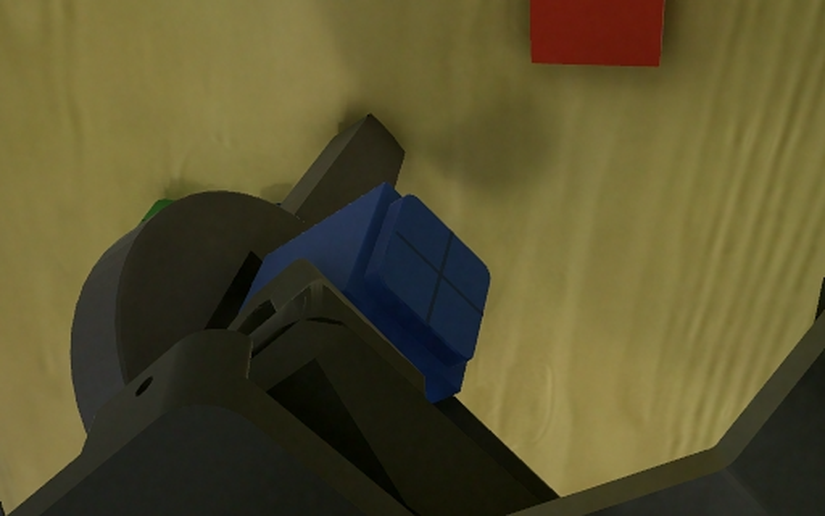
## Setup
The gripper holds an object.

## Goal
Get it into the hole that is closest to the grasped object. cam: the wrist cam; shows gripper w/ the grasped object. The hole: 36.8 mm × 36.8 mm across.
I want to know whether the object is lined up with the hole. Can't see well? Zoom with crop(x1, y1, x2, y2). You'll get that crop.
crop(50, 16, 550, 516)
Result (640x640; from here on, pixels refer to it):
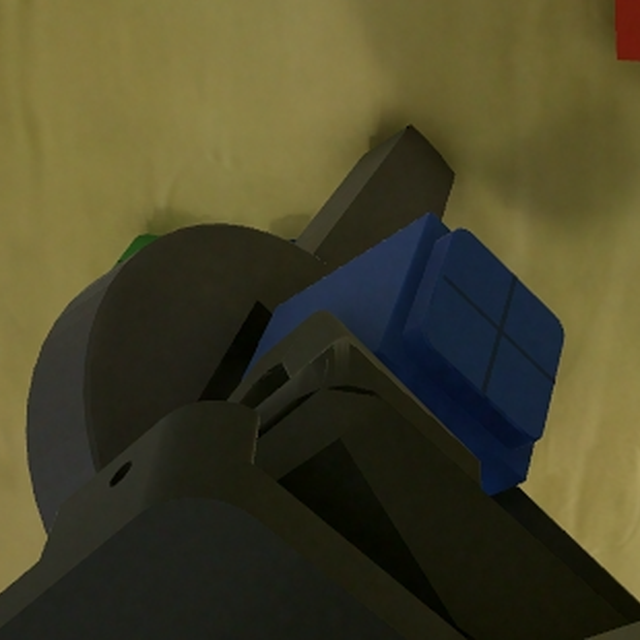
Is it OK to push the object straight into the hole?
No. Roll the object 4 deg clockwise, as seen from its back end. Then slide it straight in.
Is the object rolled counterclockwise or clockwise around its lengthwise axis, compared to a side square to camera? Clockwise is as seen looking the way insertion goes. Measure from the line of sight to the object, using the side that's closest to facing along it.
Counterclockwise
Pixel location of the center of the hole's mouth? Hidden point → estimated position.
(292, 437)
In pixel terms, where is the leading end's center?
(314, 427)
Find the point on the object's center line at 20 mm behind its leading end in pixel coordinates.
(394, 386)
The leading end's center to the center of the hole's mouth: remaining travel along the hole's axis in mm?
5.6 mm
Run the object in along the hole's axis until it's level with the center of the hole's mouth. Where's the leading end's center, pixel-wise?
(292, 438)
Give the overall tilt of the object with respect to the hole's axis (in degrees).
2
